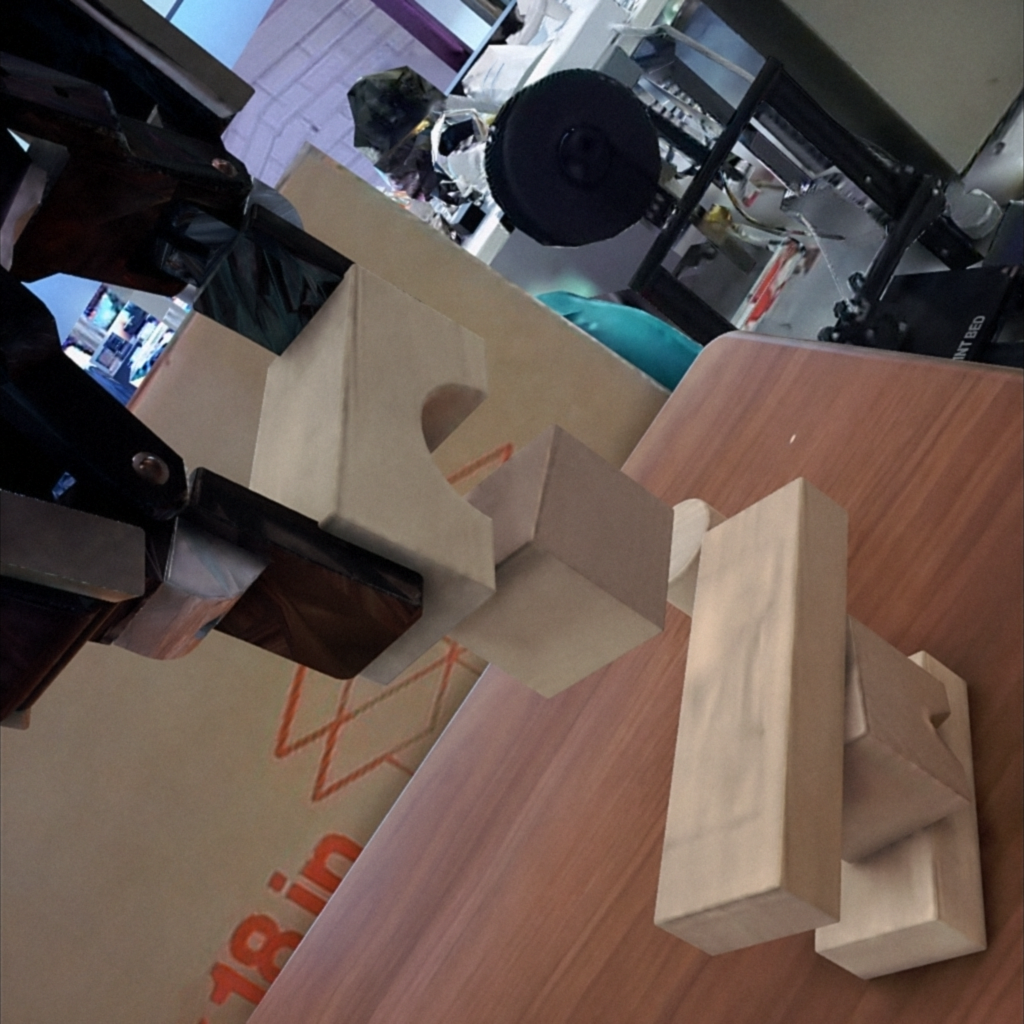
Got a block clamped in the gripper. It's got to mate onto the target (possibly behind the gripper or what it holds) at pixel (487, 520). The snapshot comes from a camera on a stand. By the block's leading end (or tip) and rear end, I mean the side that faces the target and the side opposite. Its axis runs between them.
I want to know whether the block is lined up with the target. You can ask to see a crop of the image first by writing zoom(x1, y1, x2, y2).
zoom(230, 210, 740, 720)
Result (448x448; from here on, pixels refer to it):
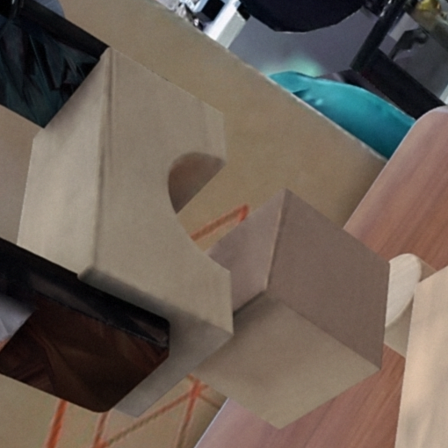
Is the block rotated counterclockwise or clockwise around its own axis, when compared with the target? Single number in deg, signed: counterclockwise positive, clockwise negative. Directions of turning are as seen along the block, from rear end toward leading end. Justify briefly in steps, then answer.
Across its leading end, its midline runs from x=141, y=298 to x=230, y=213
Matched to the target, that would run from x=142, y=292 to x=230, y=220
So it's rolled about 7° counterclockwise
Final answer: 7
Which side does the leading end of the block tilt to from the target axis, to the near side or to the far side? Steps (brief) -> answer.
If it were straight, the block would be seen about 72° from end-on
It's seen about 65° from end-on
Its rear end leans 72 - 65 = 7° to the near side, so its leading end points to the far side
Final answer: far side
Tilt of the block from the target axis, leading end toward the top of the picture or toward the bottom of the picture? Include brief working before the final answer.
Leading end at x=184, y=257
20 mm back along its center line: x=97, y=213
If it were straight, that would be at x=100, y=202
The difference has a component of 10.4 px toward the bottom of the picture
At about 5.33 px/mm, that's 10.4 / 5.33 = 2.0 mm
Its rear end leans asin(2.0 / 20) = 6° that way, so its leading end points toward the top of the picture
Final answer: up
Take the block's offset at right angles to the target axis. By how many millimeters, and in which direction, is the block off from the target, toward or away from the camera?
2.7 mm away from the camera
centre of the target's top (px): x=225, y=272
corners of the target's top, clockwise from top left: x=194, y=257, x=284, y=182, x=263, y=290, x=166, y=363
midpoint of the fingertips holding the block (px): x=166, y=243
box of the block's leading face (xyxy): [137, 113, 235, 421]
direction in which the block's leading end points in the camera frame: [0.78, 0.41, 0.47]
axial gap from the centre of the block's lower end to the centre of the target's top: 7.9 mm
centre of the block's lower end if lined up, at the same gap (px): x=193, y=251
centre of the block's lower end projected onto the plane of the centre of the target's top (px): x=215, y=278
